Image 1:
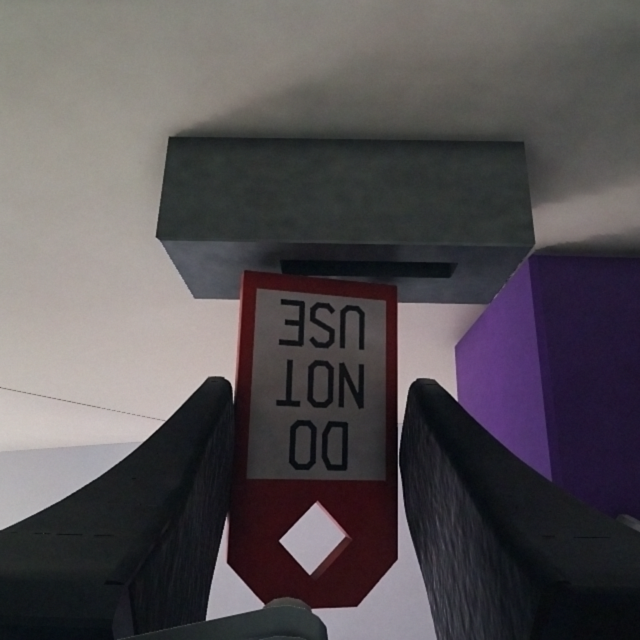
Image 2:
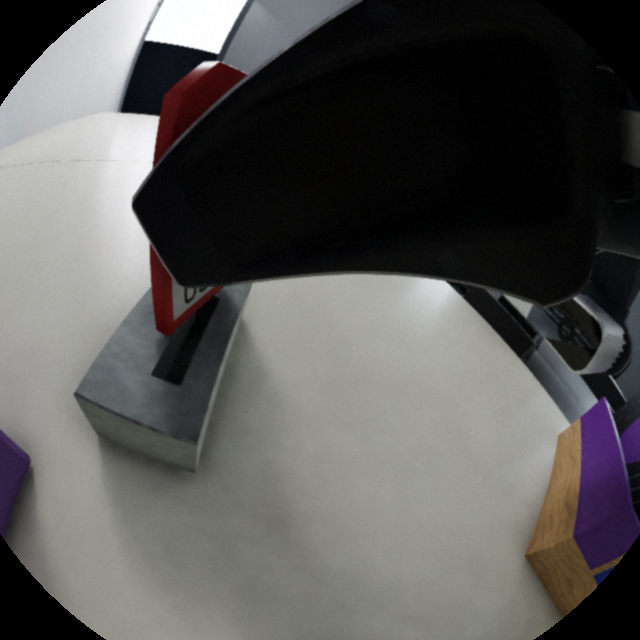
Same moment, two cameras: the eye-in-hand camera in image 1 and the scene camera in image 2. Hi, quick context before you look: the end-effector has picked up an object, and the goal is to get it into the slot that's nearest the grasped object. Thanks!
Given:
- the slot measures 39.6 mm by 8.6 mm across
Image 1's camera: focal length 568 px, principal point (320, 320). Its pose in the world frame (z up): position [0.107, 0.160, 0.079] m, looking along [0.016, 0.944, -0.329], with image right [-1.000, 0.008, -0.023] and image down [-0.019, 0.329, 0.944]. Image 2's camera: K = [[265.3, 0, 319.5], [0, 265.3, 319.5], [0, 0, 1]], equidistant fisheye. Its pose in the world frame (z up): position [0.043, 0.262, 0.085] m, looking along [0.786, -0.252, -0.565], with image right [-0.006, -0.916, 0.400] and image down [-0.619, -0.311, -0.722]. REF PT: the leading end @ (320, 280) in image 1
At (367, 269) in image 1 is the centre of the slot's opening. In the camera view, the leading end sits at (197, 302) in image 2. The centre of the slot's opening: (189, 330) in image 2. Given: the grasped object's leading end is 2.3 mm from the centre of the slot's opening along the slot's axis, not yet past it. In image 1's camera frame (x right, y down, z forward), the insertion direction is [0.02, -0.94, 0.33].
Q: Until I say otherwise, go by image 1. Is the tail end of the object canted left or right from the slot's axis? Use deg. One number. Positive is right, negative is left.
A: -0.5

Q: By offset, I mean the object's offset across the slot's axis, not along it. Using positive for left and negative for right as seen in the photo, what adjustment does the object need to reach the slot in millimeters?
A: -10.7 mm

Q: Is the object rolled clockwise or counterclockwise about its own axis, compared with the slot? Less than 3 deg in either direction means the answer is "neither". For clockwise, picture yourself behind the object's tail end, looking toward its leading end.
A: clockwise

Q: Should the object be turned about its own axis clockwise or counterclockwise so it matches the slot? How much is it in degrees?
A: 15.3 deg counterclockwise

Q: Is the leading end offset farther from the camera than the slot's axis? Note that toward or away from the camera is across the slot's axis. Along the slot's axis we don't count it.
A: yes

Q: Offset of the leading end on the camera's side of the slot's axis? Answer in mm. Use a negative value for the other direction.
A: -1.5

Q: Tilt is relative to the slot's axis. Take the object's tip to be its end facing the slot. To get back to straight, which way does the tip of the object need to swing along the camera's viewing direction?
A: Away from the camera

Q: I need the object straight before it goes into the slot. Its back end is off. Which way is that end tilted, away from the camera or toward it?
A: Away from the camera.

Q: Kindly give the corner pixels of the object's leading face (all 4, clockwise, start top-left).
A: (244, 269), (398, 285), (390, 290), (241, 275)

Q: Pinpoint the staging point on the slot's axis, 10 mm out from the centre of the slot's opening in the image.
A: (367, 310)

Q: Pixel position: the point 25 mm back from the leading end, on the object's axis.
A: (317, 389)

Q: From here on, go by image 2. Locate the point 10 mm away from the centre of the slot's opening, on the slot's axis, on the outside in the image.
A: (193, 305)

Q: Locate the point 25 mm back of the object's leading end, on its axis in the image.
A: (201, 231)

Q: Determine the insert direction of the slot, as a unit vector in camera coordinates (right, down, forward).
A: [-0.40, 0.72, 0.57]

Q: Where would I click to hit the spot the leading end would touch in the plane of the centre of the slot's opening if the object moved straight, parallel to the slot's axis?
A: (196, 307)

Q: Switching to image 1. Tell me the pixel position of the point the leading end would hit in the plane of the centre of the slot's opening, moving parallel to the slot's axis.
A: (321, 271)

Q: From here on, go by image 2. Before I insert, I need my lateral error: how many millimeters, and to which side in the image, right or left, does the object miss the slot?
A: 1.2 mm, right

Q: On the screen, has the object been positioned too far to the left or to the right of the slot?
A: It has been positioned too far to the right.
